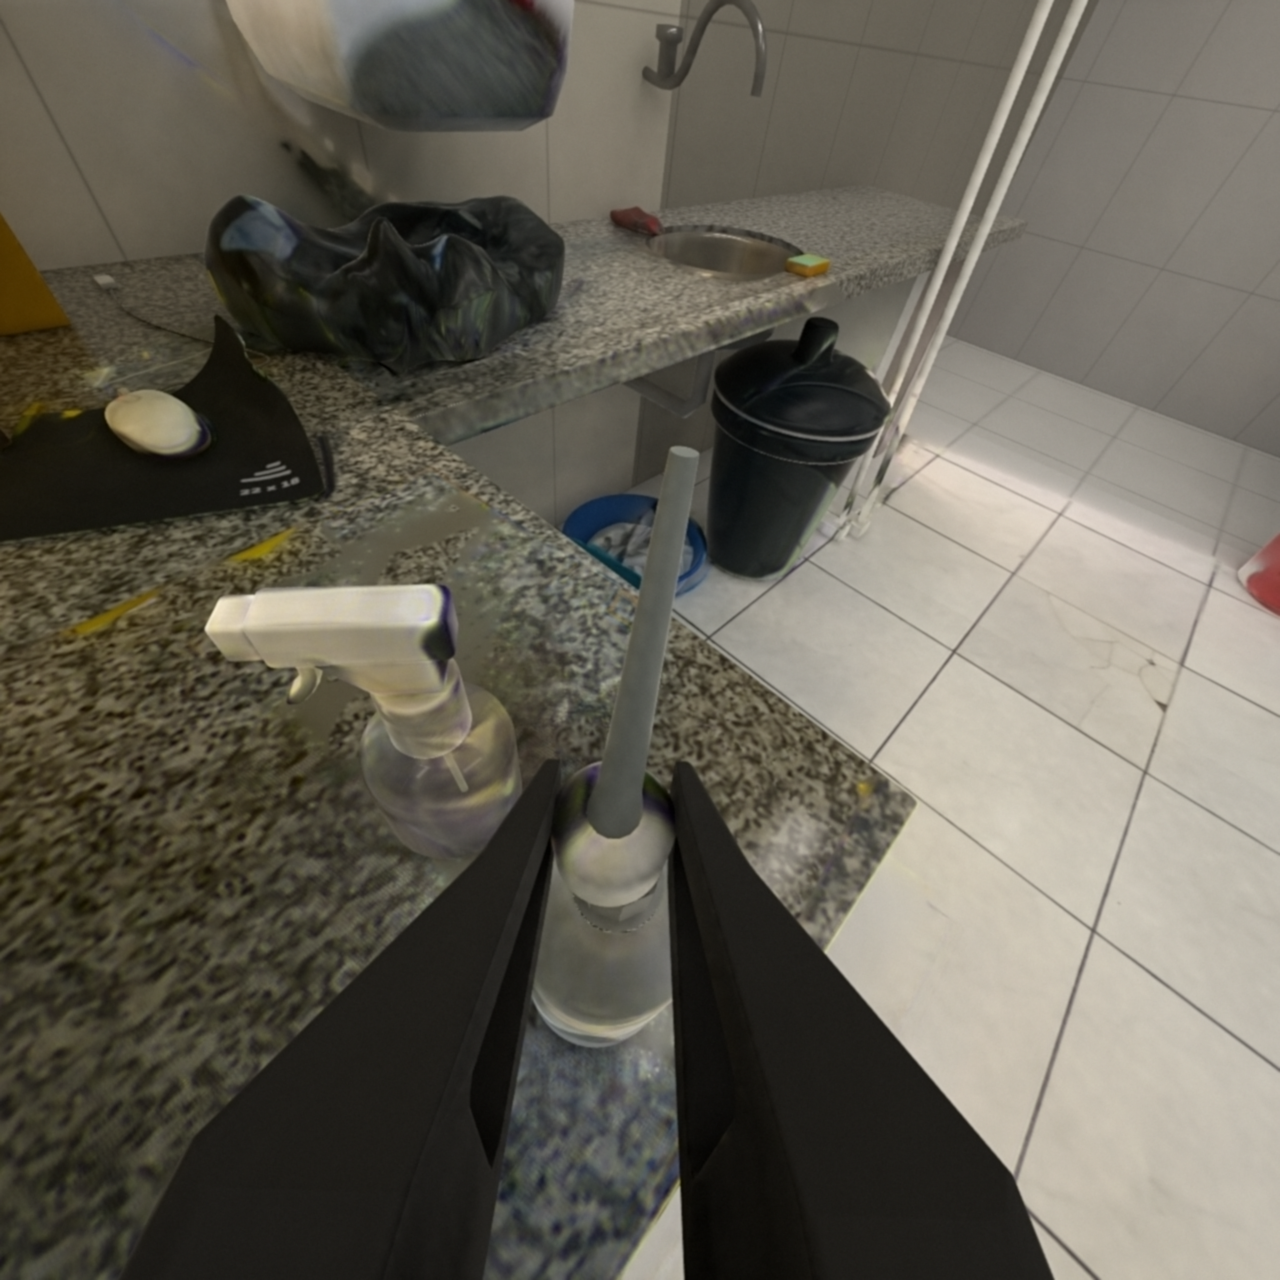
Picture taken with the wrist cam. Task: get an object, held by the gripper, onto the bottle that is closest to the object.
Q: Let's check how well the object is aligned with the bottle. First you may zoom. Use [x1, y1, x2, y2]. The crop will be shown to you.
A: [450, 560, 850, 960]
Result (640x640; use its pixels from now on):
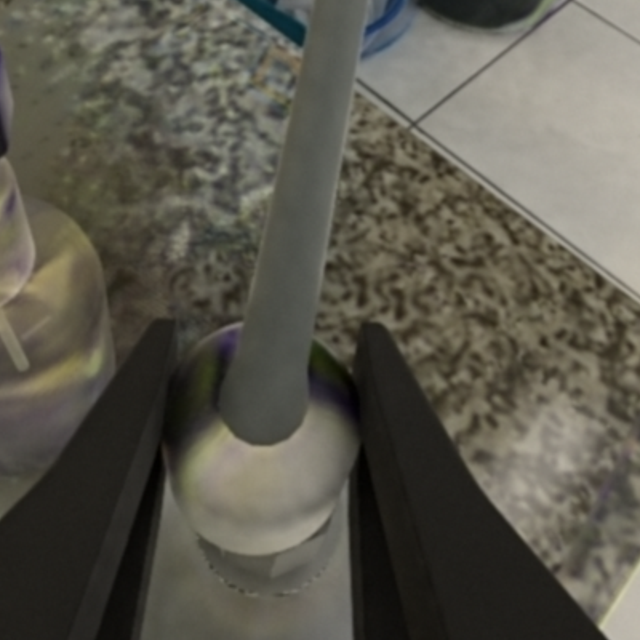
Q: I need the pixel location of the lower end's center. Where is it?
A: [257, 457]
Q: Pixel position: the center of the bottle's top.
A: [276, 480]
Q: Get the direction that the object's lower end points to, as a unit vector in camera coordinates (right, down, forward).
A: [-0.08, 0.59, 0.80]
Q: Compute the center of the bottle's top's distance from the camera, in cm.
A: 13.9 cm
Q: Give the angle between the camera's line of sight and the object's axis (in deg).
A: 15 degrees
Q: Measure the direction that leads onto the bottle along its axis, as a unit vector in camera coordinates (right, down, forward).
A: [-0.10, 0.64, 0.76]
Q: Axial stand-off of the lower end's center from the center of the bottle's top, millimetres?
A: 9.7 mm
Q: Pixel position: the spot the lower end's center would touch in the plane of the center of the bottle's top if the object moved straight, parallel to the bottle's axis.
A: [253, 480]
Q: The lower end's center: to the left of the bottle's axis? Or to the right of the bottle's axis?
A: Left
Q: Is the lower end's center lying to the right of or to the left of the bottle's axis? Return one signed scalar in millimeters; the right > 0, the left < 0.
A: -3.4
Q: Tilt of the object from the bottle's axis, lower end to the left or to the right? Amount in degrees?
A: Right, 1 degree
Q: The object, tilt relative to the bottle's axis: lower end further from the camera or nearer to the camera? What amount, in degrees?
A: Further, 4 degrees
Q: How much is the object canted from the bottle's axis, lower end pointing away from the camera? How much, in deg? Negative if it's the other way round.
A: 4
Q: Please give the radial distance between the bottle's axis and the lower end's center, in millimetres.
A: 3.5 mm
